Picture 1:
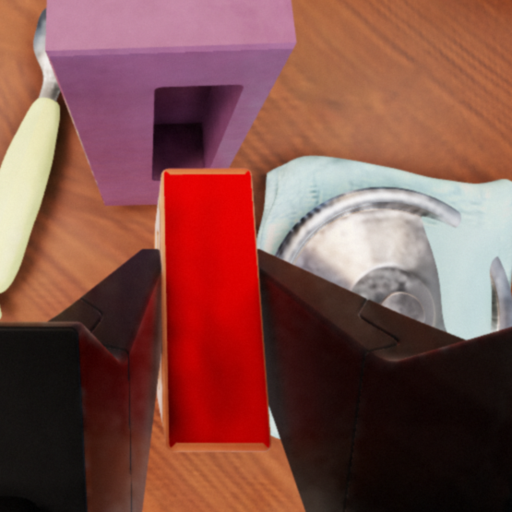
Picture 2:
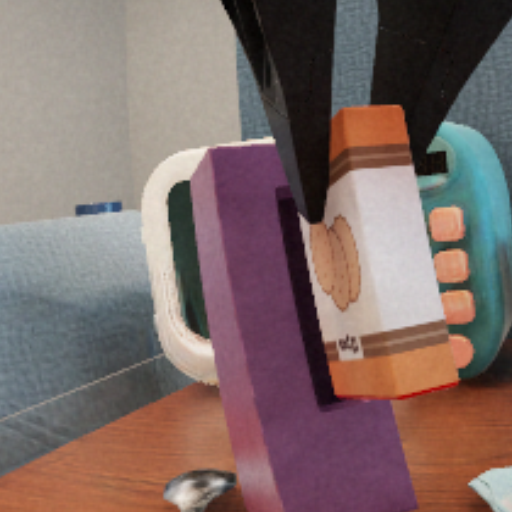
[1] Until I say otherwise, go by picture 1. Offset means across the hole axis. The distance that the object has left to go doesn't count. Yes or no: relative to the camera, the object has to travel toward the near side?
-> No
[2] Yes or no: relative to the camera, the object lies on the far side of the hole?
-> No
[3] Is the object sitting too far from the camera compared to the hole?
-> No
